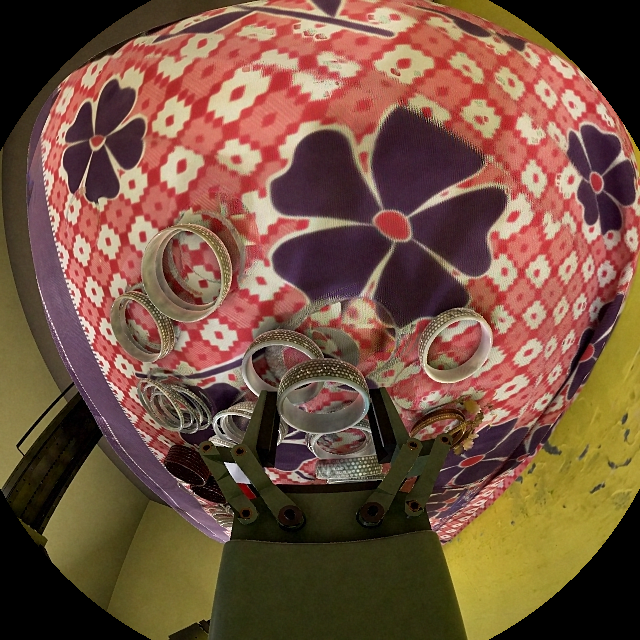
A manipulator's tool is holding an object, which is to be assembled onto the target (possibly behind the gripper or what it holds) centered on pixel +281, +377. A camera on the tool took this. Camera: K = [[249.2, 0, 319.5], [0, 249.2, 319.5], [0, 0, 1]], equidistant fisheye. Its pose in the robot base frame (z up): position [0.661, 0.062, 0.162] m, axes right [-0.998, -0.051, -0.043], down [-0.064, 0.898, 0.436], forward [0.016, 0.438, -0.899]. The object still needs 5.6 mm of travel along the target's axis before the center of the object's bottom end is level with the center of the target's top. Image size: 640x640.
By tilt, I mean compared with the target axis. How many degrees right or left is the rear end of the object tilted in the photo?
5° right.
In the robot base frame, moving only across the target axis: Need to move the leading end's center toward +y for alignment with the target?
No
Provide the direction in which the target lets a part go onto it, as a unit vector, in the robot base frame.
[0.00, 0.00, -1.00]
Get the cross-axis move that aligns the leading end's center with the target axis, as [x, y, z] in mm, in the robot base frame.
[31.4, -4.8, 0.0]
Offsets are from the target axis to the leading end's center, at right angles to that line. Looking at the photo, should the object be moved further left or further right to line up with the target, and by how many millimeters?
Further left, 31.7 mm
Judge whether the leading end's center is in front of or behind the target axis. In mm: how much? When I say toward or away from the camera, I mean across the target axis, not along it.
1.4 mm behind
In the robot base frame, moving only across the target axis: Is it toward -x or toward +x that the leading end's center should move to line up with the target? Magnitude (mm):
31.4 mm +x
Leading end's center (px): (322, 390)
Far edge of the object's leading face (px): (316, 415)
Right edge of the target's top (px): (324, 384)
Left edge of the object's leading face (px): (278, 385)
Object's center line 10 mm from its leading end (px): (323, 400)
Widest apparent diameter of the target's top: 84 px
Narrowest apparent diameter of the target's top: 64 px
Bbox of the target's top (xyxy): [241, 341, 324, 406]
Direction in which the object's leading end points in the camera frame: [-0.02, -0.52, 0.85]
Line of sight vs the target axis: 41°
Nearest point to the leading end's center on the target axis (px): (280, 382)
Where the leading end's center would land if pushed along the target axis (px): (322, 385)
